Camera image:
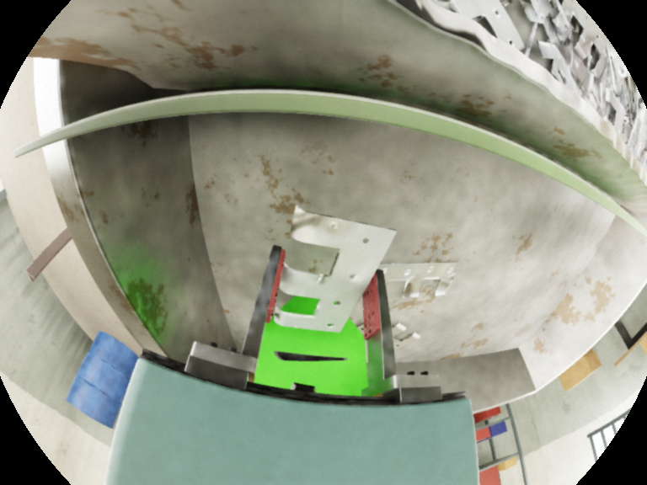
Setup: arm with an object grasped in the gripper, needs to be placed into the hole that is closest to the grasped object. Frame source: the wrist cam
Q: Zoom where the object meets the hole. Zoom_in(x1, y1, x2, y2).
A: zoom_in(200, 170, 460, 430)
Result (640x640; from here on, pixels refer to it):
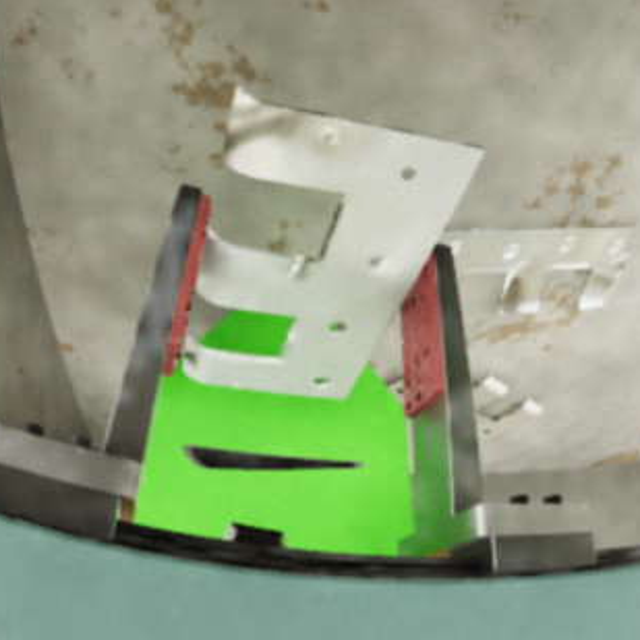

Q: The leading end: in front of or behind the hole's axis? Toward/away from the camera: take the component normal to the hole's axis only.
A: Behind

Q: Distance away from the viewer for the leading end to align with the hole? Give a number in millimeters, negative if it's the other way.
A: -14

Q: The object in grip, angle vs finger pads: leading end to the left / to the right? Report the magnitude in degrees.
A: Right, 2°

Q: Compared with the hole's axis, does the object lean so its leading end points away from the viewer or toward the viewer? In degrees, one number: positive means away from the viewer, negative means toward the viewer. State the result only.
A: 2

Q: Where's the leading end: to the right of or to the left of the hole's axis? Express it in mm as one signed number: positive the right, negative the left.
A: -6

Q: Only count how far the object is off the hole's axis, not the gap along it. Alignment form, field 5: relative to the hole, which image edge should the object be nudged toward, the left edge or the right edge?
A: Right edge

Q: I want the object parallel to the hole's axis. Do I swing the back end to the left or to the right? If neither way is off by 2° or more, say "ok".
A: Left
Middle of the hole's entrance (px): (272, 465)
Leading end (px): (264, 389)
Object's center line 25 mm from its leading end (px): (281, 344)
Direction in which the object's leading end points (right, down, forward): [-0.25, 0.76, 0.60]
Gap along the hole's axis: 25 mm
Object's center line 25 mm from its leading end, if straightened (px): (270, 339)
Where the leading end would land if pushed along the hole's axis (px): (259, 428)
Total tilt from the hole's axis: 8°
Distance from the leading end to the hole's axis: 15 mm
